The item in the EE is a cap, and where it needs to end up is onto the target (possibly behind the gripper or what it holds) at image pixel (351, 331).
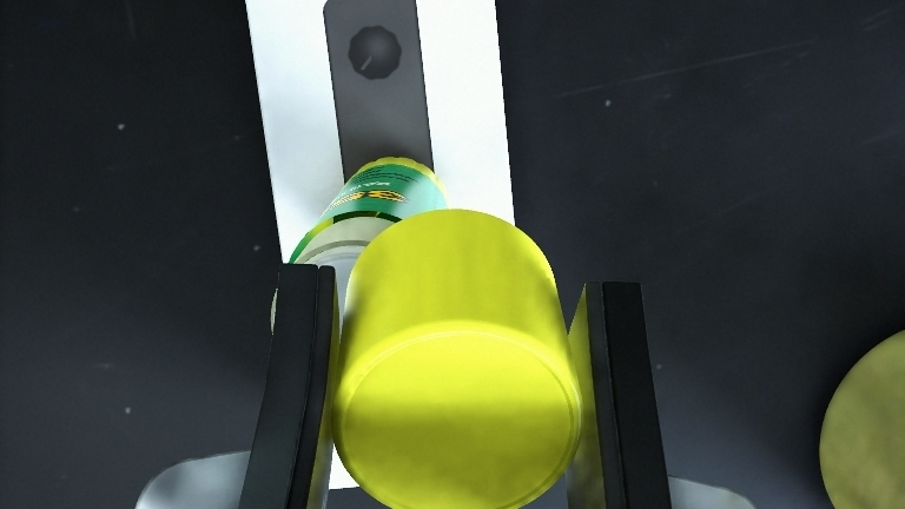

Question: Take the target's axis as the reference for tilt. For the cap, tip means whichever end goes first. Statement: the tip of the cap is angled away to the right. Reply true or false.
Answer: false
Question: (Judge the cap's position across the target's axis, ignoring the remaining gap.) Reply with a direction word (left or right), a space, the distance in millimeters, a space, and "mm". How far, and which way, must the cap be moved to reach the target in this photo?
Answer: left 13.8 mm
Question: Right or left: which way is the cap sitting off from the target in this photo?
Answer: right
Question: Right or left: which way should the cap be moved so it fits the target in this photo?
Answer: left
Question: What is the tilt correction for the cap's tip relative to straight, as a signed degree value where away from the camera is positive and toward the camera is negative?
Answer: +15°
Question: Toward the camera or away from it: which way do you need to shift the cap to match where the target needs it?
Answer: Away
